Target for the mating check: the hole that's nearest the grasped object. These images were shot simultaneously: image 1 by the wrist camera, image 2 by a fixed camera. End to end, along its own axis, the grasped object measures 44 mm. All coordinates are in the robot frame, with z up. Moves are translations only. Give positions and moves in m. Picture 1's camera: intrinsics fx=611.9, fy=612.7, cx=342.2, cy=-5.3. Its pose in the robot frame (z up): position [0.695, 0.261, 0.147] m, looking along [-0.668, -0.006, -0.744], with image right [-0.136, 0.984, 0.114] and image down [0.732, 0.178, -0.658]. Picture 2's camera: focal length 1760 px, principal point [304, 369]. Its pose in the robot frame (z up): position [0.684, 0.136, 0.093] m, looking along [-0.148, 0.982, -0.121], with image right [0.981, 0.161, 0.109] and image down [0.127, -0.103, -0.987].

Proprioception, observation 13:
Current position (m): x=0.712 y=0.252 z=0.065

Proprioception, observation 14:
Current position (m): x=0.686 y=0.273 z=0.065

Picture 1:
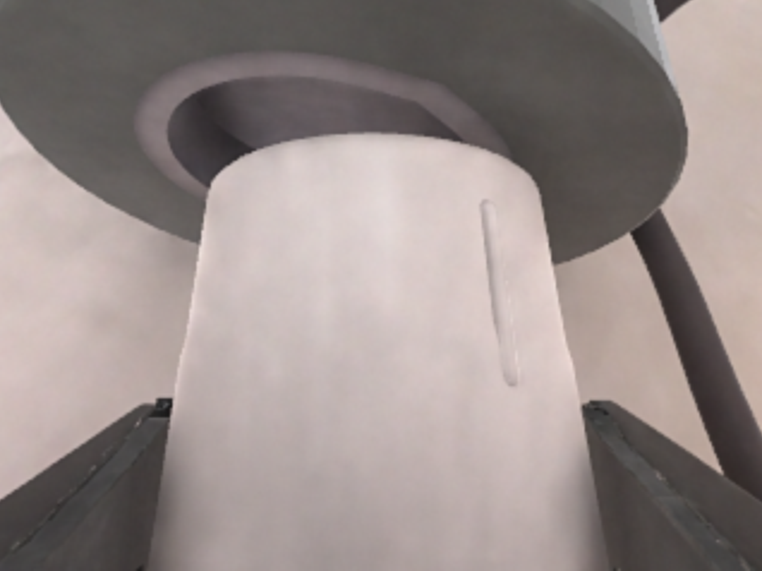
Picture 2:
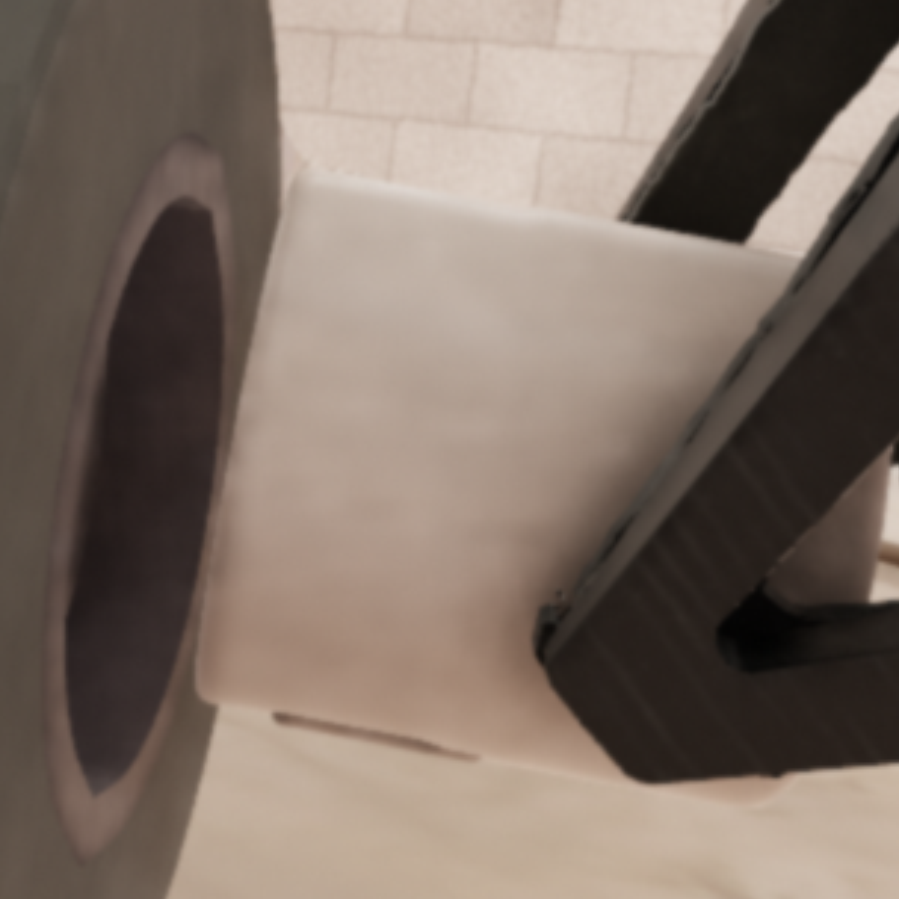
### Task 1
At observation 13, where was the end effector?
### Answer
x=0.712 y=0.252 z=0.065

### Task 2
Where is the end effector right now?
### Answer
x=0.686 y=0.273 z=0.065
